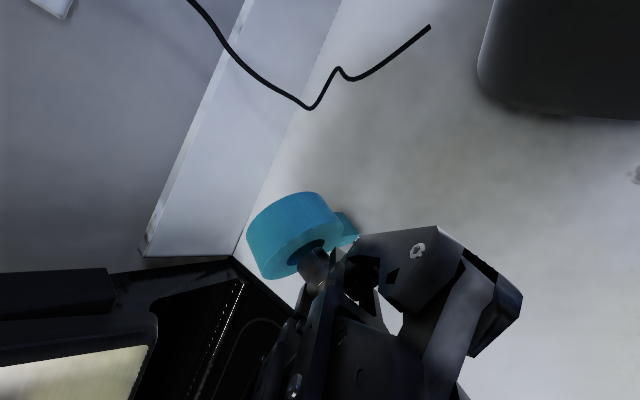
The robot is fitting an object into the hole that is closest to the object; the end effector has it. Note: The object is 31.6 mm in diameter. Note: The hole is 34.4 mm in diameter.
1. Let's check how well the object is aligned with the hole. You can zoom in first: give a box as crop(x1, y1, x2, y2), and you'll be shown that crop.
crop(250, 190, 350, 290)
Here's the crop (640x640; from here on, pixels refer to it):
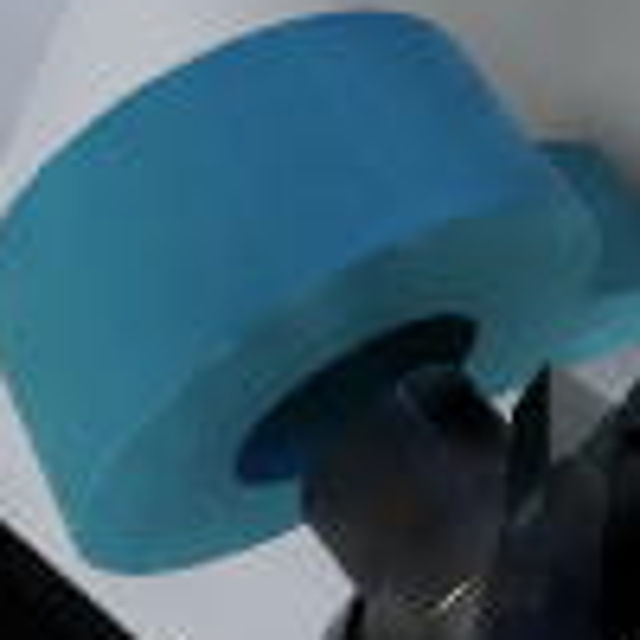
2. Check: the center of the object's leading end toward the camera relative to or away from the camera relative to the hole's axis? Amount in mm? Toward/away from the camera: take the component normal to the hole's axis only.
Can't tell exactly from this view: probably between 4 mm toward and 7 mm away. A closer look or another angle would help.
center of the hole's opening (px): (360, 401)
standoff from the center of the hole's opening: 5 mm
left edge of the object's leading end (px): (296, 510)
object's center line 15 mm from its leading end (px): (458, 532)
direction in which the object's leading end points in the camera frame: [-0.63, -0.58, 0.51]
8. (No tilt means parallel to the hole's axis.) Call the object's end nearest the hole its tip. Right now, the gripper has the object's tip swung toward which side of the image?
Left
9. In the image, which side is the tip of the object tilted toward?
Left
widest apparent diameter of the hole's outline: 283 px
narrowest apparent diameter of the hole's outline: 90 px
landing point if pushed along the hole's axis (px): (359, 402)
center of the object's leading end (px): (380, 437)
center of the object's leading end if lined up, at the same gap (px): (381, 436)
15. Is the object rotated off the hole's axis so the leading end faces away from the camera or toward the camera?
away
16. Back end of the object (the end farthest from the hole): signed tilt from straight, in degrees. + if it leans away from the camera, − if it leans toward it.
-4°
